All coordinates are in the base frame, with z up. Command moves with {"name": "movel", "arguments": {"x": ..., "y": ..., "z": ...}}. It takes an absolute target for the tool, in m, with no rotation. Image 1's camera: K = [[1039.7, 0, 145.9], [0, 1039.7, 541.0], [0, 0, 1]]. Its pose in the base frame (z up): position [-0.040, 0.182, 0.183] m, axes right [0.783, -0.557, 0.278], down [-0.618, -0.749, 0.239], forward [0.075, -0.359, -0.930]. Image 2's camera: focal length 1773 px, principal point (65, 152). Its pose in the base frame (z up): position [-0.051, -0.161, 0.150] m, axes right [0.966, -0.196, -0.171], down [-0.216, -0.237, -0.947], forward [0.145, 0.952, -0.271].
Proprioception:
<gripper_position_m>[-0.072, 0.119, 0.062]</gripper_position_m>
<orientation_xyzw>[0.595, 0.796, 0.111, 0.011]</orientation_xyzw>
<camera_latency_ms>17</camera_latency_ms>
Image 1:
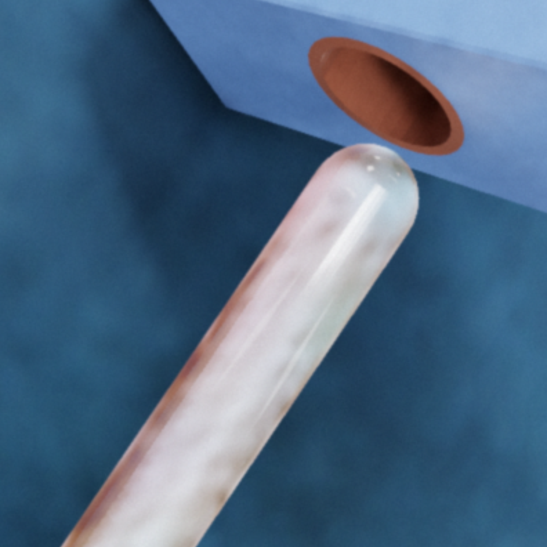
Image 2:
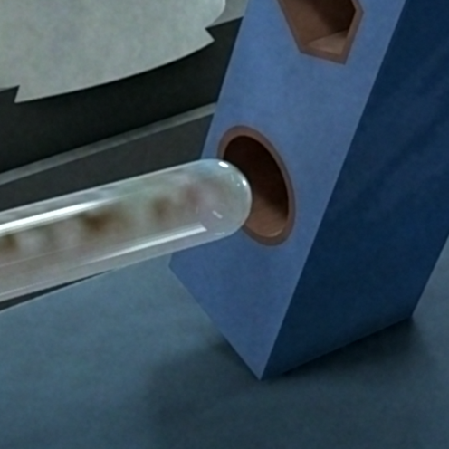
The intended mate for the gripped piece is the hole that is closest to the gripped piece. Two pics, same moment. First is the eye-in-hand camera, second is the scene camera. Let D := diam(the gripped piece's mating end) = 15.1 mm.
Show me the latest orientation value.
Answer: [0.595, 0.796, 0.111, 0.011]
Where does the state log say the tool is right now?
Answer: [-0.072, 0.119, 0.062]
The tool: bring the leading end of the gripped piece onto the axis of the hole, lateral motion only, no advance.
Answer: {"name": "movel", "arguments": {"x": -0.074, "y": 0.124, "z": 0.060}}
